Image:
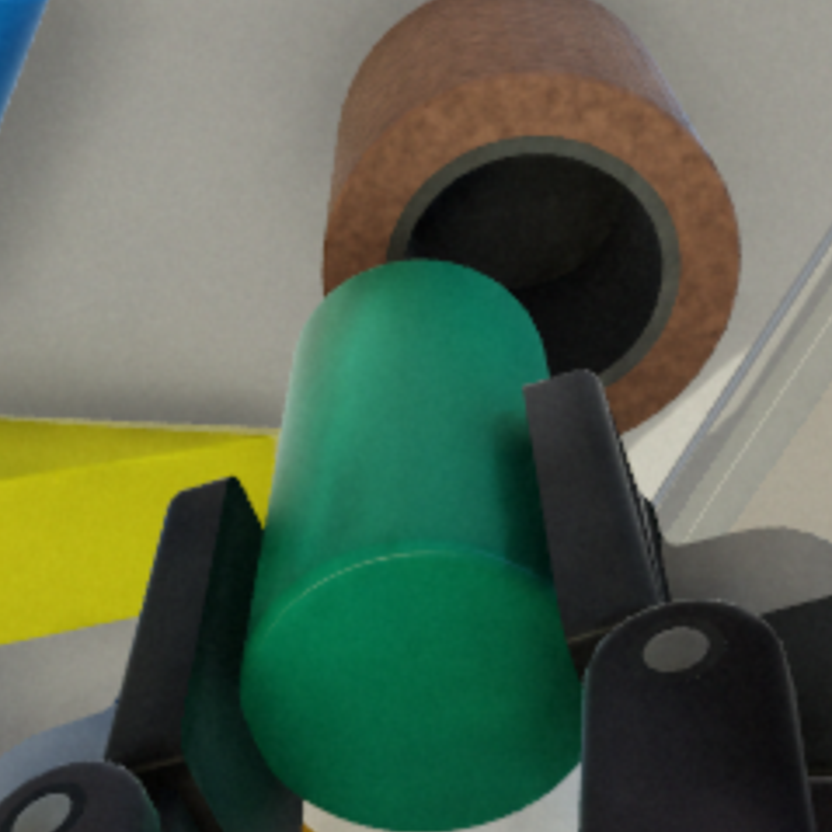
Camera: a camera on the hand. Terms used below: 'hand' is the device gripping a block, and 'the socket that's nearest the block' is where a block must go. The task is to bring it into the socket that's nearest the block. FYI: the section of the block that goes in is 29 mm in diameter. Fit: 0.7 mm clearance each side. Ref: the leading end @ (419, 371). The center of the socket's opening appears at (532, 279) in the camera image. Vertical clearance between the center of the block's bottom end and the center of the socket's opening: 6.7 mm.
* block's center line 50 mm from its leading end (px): (422, 636)
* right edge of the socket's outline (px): (663, 265)
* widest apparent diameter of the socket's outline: 264 px
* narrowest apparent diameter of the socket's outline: 237 px
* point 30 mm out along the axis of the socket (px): (556, 403)
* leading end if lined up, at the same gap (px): (537, 303)
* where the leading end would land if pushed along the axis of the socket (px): (418, 345)

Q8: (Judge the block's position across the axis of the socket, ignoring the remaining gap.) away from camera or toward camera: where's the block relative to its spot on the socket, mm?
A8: away from camera, 6.9 mm

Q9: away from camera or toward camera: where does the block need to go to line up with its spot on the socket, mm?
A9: toward camera, 6.9 mm

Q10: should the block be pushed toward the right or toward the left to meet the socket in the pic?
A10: toward the right

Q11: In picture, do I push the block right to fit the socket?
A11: Yes
